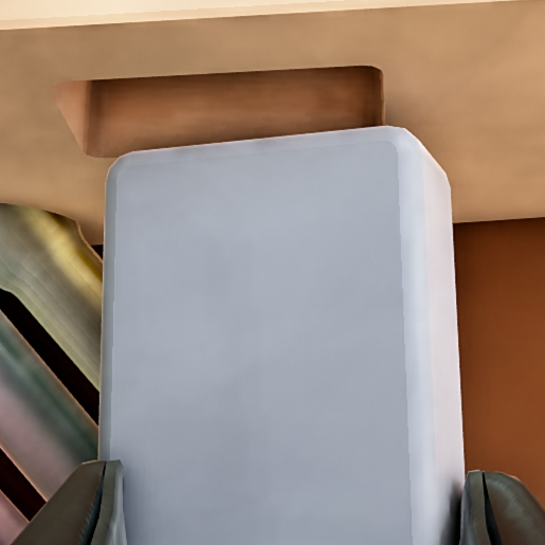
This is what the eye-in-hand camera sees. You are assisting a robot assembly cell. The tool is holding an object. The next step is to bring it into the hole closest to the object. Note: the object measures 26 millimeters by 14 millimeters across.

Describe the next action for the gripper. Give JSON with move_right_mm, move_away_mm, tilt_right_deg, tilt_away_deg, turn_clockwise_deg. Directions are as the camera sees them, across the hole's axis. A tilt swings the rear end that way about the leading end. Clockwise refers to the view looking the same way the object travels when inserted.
{"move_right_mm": -4.6, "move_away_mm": -0.1, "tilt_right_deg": 0, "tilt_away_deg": -9, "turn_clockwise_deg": 13}
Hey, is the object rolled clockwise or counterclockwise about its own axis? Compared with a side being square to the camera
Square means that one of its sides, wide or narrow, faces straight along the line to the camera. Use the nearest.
counterclockwise
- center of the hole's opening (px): (224, 114)
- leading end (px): (280, 156)
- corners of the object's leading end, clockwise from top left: (102, 149), (413, 117), (449, 162), (169, 188)
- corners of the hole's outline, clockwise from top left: (45, 82), (383, 64), (386, 144), (86, 159)
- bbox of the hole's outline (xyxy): [45, 64, 386, 159]
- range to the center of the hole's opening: 10.8 cm
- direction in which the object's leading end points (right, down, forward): [-0.01, -0.96, 0.28]
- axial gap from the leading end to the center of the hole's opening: 4 mm
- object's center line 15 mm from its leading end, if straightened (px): (282, 332)
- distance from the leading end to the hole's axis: 5 mm
